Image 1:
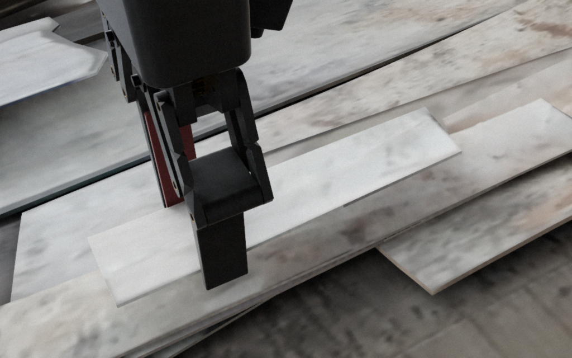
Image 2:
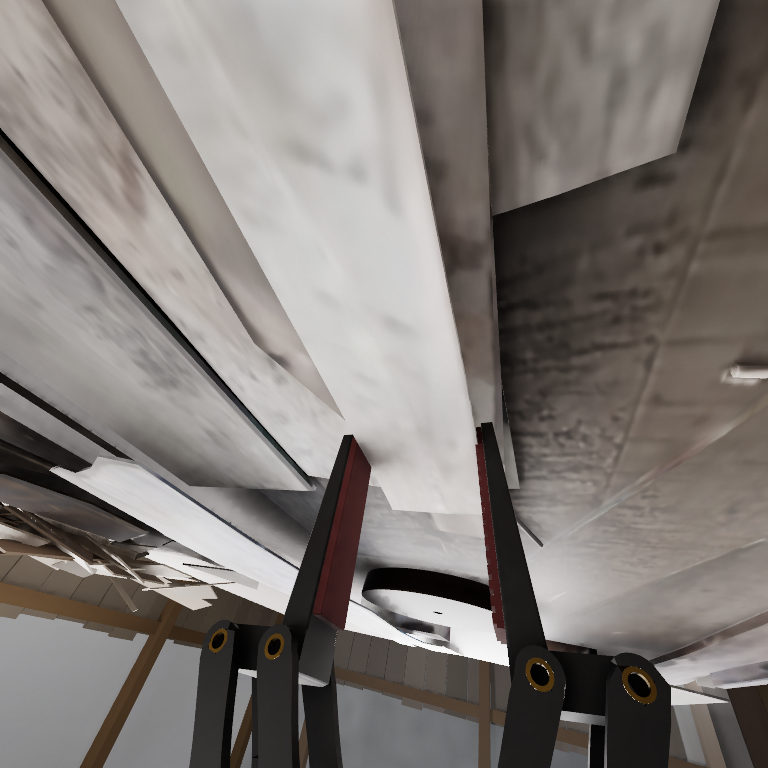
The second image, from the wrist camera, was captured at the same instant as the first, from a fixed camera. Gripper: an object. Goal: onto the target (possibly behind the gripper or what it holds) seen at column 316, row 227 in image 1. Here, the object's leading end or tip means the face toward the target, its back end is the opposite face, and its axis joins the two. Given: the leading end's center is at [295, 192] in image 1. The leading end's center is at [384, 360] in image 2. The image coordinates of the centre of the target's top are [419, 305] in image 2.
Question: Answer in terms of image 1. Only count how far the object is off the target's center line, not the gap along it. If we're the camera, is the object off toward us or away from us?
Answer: away from us
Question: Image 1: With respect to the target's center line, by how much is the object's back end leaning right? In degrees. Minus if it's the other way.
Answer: 1
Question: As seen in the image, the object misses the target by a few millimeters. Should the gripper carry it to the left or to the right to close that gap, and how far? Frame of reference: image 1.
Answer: To the right, 9 mm
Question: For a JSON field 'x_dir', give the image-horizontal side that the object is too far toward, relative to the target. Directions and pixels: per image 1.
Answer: left
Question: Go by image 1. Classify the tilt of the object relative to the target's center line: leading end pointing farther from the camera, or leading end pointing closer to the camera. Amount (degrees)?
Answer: 1° closer
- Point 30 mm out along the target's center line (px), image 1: [310, 189]
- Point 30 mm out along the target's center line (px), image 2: [406, 363]
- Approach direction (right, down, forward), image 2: [0.20, -0.74, 0.64]
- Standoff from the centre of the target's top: 22 mm
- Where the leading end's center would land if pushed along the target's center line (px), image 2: [395, 320]
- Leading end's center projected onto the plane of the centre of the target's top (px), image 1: [299, 220]
